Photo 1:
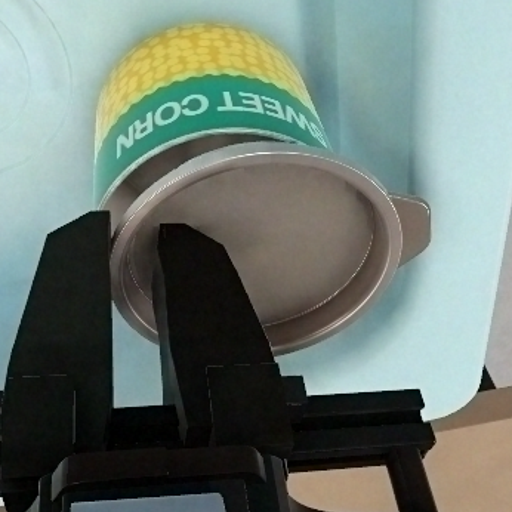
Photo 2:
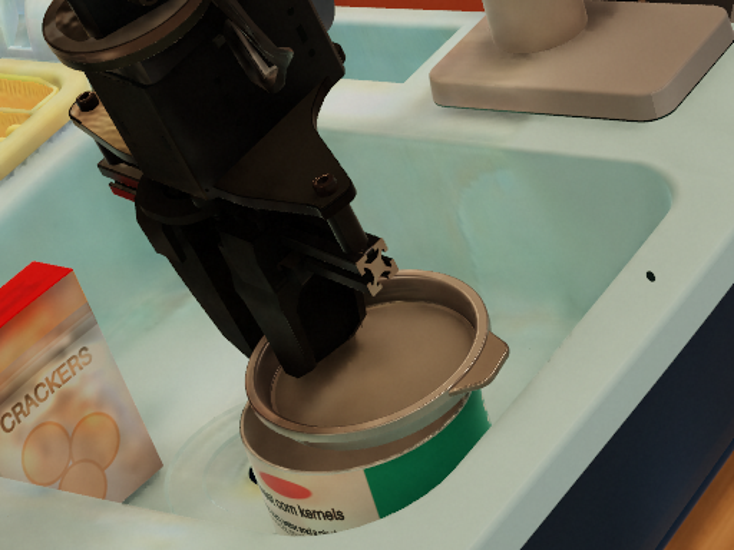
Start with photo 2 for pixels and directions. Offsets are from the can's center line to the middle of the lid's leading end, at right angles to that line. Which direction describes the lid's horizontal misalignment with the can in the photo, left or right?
Right
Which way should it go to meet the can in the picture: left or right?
Left
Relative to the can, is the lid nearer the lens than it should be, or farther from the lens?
Nearer
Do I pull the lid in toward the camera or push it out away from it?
Push it out away from the camera, 1.4 mm.
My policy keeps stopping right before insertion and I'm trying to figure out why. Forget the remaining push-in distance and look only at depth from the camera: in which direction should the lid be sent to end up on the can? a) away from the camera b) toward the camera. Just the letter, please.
a
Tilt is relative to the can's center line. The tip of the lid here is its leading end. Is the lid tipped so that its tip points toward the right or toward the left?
Its tip points toward the right.
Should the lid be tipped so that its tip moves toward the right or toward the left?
Its tip should move toward the left.
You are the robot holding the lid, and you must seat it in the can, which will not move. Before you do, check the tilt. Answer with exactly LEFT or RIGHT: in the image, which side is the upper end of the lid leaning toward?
LEFT
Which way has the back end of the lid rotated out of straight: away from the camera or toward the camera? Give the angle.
Toward the camera, 3.0°
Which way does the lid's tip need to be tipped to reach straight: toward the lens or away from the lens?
Toward the lens, by 3.0°.
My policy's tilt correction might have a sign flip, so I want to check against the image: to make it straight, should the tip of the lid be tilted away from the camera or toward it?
The tip should be tilted toward the camera.
